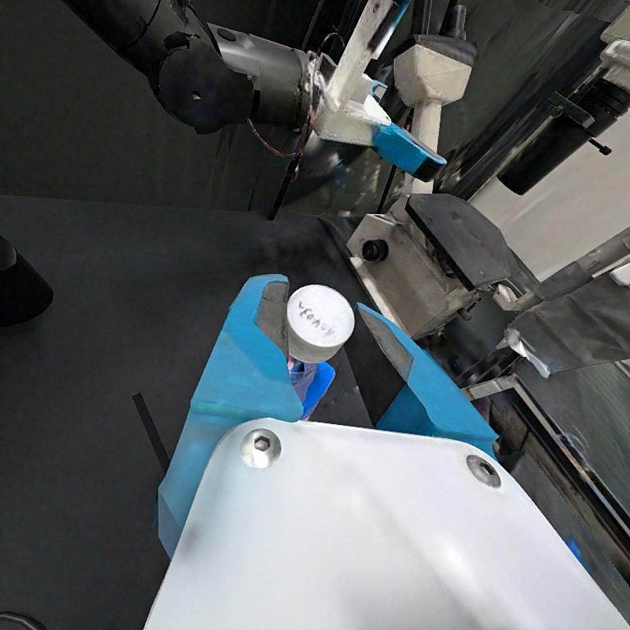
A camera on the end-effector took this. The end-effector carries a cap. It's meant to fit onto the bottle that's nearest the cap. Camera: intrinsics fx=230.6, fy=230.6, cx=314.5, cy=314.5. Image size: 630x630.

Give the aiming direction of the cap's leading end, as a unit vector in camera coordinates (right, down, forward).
[-0.28, 0.47, 0.84]

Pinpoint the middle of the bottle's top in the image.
(296, 349)

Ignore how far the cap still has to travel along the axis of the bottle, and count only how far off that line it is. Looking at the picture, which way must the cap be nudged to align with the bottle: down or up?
Down

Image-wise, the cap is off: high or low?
High

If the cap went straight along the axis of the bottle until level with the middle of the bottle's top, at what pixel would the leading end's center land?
(302, 342)

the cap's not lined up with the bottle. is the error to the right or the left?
to the right

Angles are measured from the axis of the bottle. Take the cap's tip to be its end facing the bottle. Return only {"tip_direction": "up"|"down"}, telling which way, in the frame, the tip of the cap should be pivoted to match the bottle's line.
{"tip_direction": "down"}

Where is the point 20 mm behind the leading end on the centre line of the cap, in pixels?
(320, 316)

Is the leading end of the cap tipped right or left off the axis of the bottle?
Right

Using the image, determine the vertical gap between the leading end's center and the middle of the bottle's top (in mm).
15.7 mm

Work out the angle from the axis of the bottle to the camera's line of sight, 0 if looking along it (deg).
29°

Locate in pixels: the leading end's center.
(310, 331)
